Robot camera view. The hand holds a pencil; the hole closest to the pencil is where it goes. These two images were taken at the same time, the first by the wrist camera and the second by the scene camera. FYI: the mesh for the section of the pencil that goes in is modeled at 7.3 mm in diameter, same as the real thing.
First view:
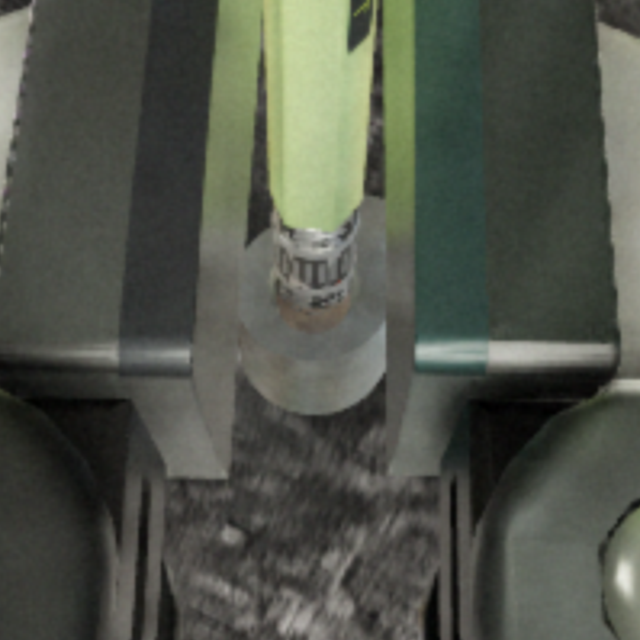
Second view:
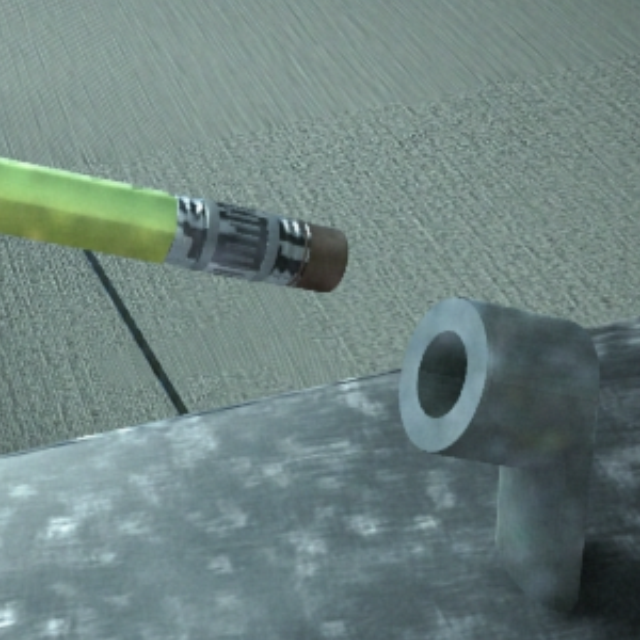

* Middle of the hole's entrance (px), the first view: [313, 285]
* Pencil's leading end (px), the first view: [313, 302]
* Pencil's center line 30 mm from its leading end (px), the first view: [317, 120]
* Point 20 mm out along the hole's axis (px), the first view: [311, 189]
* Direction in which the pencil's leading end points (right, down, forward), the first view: [-0.04, 0.62, 0.78]
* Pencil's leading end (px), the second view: [335, 261]
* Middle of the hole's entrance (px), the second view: [441, 374]
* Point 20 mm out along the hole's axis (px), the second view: [279, 343]
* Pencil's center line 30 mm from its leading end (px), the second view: [64, 208]
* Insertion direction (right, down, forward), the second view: [0.92, 0.15, 0.37]
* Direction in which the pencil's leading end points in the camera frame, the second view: [0.93, 0.13, 0.35]
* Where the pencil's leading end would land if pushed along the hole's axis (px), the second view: [459, 289]
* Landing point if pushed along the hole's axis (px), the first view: [315, 369]
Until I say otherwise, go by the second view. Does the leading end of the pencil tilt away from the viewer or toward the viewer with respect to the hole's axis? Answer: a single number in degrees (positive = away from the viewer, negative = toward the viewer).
-1
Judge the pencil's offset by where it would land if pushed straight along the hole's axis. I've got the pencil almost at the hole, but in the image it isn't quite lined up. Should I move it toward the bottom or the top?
bottom
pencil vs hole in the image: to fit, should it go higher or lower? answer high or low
low
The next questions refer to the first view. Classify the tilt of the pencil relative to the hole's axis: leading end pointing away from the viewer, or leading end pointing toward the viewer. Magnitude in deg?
Toward, 1°
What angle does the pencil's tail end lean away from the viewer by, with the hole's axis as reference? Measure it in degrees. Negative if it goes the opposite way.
1
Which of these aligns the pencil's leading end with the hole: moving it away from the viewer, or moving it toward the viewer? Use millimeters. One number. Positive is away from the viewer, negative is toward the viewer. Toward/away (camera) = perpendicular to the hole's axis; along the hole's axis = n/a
9
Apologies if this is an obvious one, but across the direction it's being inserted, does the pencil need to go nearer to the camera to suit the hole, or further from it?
further
